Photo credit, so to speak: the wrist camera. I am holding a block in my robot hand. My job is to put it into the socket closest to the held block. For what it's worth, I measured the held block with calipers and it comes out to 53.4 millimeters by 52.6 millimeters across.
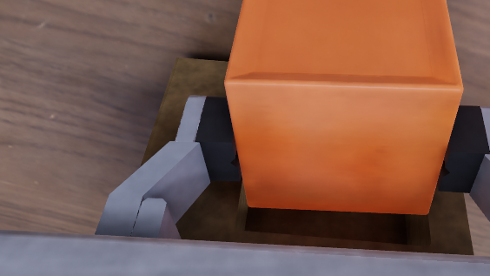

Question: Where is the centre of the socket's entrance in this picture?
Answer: (334, 158)

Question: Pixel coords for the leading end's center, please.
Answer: (338, 141)

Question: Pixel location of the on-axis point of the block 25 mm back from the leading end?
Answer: (340, 89)

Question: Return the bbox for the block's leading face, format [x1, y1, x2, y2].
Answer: [247, 81, 428, 216]

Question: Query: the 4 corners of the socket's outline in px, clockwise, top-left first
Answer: (258, 88), (415, 101), (431, 246), (234, 229)

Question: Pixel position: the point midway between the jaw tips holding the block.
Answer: (340, 111)

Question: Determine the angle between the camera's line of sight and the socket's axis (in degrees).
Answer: 36

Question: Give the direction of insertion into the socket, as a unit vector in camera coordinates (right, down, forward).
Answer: [-0.05, 0.68, 0.73]

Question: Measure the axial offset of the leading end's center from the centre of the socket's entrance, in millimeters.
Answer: 5.3

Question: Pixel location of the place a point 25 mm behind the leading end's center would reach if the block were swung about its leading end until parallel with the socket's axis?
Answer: (347, 89)

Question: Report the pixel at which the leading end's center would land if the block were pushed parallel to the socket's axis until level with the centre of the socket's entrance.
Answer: (336, 151)

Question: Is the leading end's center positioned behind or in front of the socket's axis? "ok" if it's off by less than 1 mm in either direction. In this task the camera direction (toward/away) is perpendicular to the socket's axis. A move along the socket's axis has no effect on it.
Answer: Behind

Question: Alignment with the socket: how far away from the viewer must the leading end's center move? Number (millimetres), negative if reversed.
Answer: -3.1

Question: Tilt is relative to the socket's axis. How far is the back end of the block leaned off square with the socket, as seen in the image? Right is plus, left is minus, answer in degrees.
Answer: -5°

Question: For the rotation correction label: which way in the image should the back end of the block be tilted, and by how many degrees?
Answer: Right, 5°

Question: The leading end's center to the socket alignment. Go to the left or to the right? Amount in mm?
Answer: 0.2 mm left

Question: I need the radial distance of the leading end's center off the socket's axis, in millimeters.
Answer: 3.1

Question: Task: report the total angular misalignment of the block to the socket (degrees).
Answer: 5
